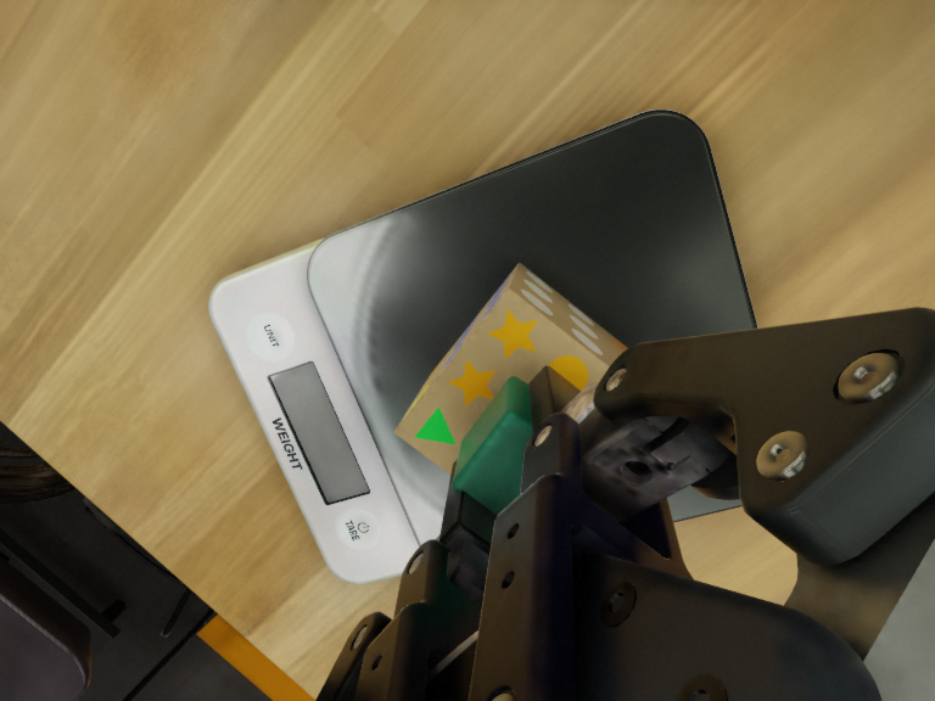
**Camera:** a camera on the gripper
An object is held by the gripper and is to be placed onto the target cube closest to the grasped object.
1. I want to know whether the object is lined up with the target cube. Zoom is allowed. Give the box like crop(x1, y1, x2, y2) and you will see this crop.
crop(270, 120, 760, 610)
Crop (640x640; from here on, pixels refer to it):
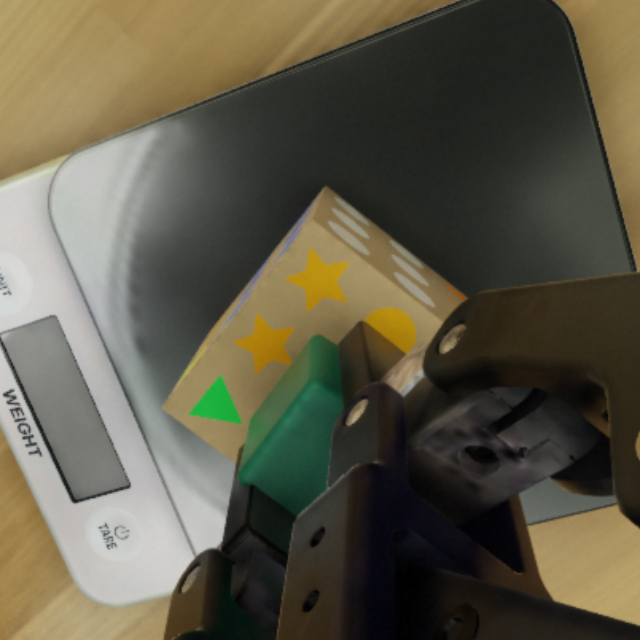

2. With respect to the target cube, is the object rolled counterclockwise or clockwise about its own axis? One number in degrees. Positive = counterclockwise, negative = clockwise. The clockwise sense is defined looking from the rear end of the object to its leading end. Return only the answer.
4

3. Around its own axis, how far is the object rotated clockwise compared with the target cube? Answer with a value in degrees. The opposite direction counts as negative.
-4

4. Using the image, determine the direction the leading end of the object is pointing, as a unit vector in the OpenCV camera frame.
[0.09, -0.31, 0.95]

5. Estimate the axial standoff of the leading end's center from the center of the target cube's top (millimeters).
7 mm

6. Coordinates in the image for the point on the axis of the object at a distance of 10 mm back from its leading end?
(331, 430)

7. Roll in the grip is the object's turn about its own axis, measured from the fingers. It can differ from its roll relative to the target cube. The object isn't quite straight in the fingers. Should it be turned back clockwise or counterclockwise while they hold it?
It should be turned back clockwise, 6 degrees.

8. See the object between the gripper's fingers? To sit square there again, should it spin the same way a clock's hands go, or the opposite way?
It should spin the same way as a clock's hands, by 6°.

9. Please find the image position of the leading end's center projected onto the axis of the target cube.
(331, 408)

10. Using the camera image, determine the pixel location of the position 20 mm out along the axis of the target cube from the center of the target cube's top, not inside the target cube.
(329, 435)

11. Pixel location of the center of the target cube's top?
(333, 395)

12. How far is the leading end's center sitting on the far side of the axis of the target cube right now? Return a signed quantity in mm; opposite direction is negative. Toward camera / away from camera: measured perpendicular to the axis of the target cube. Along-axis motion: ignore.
0

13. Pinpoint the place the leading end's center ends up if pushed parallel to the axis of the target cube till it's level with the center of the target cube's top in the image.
(332, 395)

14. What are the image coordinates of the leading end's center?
(331, 408)
